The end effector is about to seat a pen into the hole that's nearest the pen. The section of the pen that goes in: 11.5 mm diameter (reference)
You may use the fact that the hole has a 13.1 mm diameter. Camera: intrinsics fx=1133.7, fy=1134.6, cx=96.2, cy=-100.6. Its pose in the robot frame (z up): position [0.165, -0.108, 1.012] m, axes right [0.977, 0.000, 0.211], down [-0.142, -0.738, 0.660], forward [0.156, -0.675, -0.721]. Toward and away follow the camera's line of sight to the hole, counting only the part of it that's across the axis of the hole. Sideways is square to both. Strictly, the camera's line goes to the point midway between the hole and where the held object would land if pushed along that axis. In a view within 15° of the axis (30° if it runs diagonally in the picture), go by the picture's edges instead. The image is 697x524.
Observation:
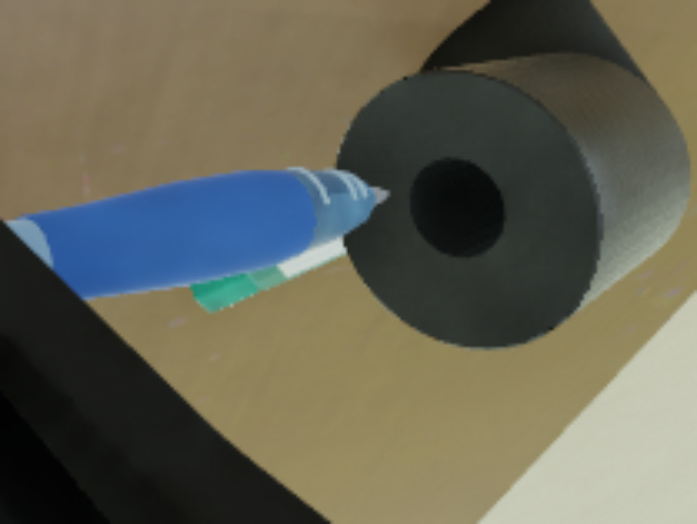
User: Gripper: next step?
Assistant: Swing the pen's rear end 5.3° toward the bottom of the picture and 14.8° nearer to the camera, pivoting on its leading end. Move the pen 4.7 mm toward the bottom of the picture and 4.2 mm nearer to the camera. Then push it straight in.
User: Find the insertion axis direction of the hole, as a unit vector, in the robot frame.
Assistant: [0.72, -0.57, -0.39]
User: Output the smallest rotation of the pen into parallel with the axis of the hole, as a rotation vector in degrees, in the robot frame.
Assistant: [2, 10, -12]
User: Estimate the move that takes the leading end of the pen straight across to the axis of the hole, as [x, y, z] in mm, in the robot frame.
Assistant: [3.5, 0.9, 5.1]
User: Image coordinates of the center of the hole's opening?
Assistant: (456, 207)
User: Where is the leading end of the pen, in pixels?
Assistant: (386, 193)
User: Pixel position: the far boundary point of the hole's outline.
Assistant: (413, 222)
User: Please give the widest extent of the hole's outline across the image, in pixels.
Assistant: 104 px
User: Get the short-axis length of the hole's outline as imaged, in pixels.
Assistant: 90 px
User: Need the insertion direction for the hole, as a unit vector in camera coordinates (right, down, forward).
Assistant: [0.62, 0.06, 0.78]
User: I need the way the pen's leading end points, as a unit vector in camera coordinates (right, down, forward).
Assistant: [0.81, 0.03, 0.59]
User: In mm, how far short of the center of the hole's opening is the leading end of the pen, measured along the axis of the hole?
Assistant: 9.3 mm
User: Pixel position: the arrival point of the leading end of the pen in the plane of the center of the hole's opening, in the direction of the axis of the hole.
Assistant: (414, 184)
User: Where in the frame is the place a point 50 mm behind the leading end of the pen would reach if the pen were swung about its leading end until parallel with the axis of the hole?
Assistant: (171, 265)
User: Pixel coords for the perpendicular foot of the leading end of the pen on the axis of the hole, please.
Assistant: (429, 218)
